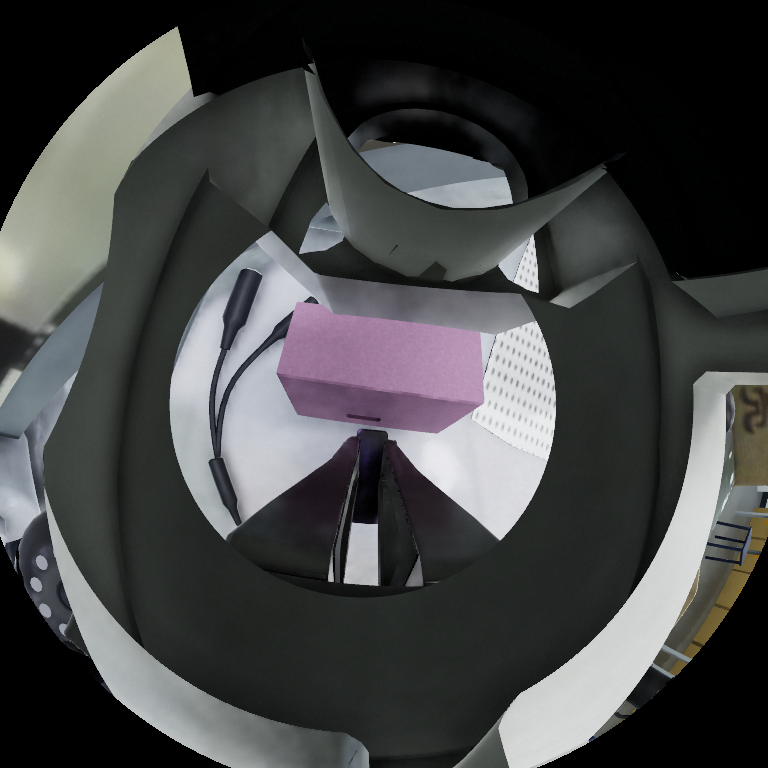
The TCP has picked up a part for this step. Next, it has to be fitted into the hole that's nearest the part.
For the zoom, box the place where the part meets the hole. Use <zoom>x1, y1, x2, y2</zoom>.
<zoom>260, 370, 420, 530</zoom>
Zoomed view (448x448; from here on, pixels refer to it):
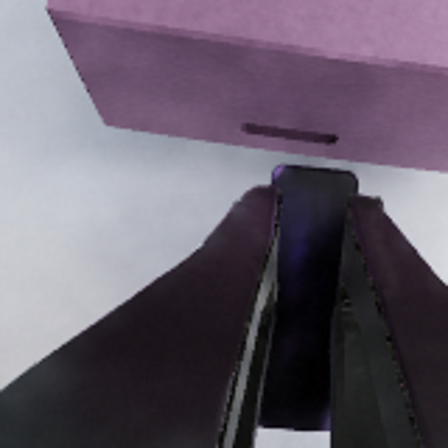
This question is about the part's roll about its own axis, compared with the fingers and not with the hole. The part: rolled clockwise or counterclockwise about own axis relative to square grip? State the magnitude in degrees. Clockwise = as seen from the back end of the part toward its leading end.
1° clockwise
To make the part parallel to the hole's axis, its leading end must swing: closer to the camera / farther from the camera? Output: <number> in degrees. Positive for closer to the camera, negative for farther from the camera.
-9
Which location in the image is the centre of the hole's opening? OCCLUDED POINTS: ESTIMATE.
(289, 134)
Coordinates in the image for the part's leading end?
(315, 167)
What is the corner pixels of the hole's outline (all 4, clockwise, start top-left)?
(241, 122), (340, 135), (334, 145), (240, 132)
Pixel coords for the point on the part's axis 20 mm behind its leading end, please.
(303, 303)
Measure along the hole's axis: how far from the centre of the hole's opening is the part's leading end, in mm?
5.0 mm
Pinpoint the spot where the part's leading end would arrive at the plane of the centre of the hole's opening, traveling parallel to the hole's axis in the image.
(319, 134)
